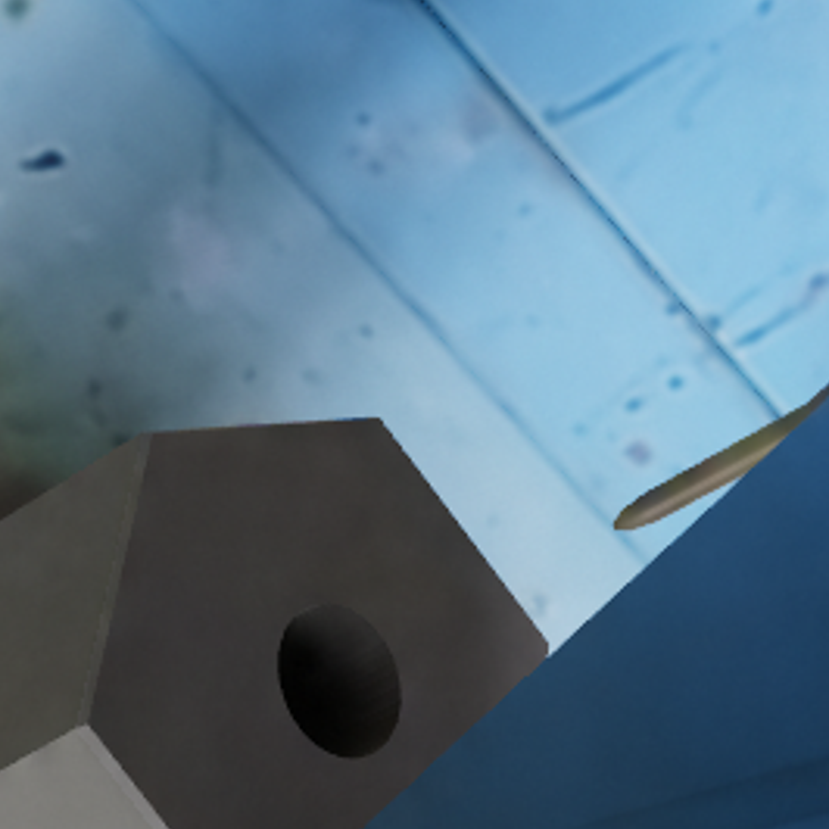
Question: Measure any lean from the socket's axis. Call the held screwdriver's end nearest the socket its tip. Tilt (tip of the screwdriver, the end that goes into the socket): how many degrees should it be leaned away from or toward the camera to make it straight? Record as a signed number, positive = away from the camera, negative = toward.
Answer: 5°
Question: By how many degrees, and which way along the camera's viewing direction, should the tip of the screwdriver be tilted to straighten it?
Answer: 5° away from the camera
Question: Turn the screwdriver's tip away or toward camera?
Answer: away
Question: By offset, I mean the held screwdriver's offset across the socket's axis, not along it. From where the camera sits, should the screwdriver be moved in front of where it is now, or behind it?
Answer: in front
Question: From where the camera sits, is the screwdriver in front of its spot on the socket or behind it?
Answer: behind
